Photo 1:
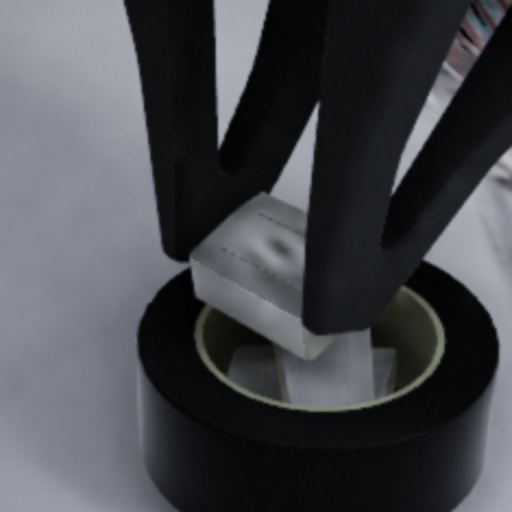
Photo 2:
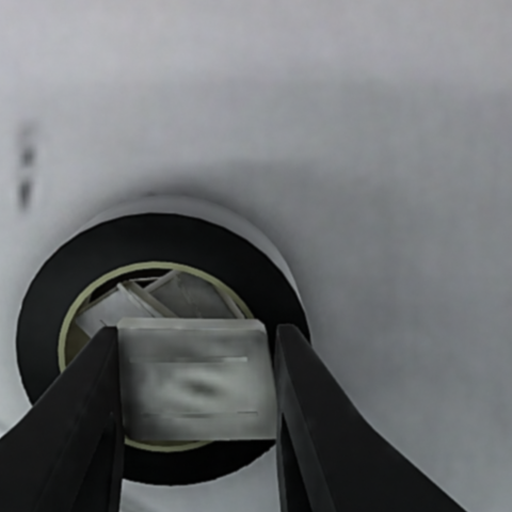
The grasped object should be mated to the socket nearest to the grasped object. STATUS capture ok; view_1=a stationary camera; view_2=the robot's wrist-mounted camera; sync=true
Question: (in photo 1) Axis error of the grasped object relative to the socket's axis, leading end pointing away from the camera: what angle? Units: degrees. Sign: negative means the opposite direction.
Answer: 5
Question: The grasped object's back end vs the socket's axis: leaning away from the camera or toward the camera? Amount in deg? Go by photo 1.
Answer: 5 degrees toward
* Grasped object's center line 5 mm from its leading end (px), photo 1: (282, 268)
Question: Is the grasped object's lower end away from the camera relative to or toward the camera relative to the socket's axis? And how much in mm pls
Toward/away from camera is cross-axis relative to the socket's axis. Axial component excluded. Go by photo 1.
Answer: 4.9 mm away
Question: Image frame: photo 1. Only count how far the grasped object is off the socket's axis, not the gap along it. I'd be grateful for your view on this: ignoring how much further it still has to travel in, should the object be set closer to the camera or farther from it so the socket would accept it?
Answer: closer
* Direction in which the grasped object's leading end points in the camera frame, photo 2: [0.03, -0.07, 1.00]
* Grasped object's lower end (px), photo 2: (200, 371)
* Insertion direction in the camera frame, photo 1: [-0.11, 0.84, 0.54]
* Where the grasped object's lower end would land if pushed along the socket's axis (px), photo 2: (201, 362)
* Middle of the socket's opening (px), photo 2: (160, 363)
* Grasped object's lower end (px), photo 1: (285, 292)
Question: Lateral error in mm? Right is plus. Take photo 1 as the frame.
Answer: -5.9 mm
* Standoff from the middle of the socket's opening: 3.9 mm
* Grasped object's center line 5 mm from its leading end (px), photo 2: (199, 379)
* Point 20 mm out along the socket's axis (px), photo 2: (146, 413)
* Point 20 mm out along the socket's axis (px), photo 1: (326, 226)
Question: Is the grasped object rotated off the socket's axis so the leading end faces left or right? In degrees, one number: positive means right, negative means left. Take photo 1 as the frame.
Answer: 6
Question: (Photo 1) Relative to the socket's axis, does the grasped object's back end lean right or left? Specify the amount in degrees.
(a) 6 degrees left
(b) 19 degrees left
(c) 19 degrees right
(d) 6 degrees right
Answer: a
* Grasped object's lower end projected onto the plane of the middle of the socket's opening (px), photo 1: (285, 312)
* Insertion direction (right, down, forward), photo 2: [0.04, -0.21, 0.98]
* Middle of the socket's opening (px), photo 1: (321, 332)
